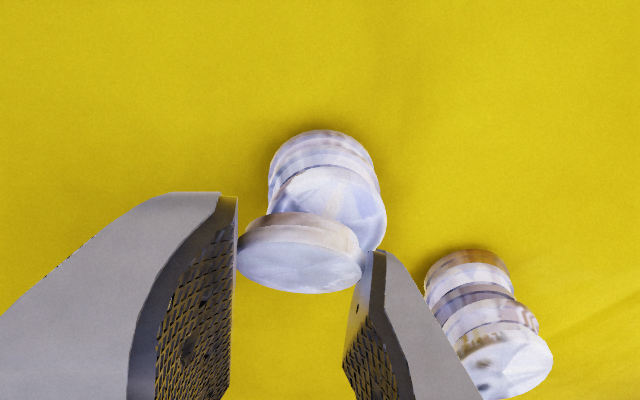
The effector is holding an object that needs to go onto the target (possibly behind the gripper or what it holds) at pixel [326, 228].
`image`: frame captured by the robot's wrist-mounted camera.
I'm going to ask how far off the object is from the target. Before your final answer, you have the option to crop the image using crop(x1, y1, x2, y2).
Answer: crop(190, 80, 500, 390)
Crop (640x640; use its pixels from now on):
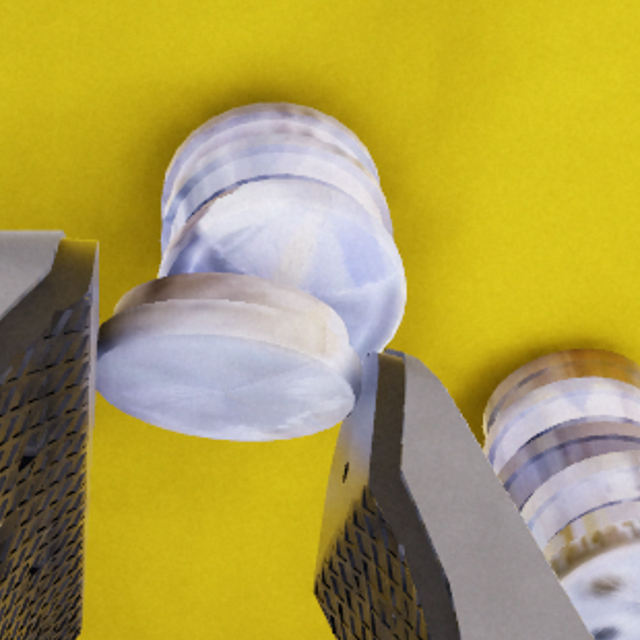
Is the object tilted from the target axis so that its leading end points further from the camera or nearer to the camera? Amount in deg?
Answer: 23° nearer
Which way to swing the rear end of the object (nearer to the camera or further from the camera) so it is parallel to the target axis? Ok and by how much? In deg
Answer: 23° nearer
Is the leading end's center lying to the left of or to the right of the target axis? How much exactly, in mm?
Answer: 5.2 mm left
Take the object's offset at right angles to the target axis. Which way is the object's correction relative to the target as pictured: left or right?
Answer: Right
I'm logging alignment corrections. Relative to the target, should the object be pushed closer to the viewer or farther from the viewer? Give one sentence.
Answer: It should be pushed farther from the viewer.
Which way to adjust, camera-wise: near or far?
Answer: Far.
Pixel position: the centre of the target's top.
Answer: (281, 307)
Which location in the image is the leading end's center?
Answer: (230, 332)
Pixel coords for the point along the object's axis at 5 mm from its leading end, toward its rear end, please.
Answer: (224, 378)
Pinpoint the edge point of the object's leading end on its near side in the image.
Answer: (219, 271)
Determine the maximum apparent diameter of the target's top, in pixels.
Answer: 252
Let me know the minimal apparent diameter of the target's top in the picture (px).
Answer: 198
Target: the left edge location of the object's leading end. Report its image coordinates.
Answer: (111, 323)
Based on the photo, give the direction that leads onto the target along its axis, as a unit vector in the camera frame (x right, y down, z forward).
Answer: [-0.02, -0.57, 0.82]
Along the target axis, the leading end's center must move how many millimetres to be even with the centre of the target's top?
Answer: 4.9 mm
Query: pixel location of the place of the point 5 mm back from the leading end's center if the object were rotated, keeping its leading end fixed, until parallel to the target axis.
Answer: (229, 366)
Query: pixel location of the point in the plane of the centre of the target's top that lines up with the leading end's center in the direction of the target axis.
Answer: (230, 301)
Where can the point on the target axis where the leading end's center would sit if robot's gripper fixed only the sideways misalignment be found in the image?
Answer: (283, 338)
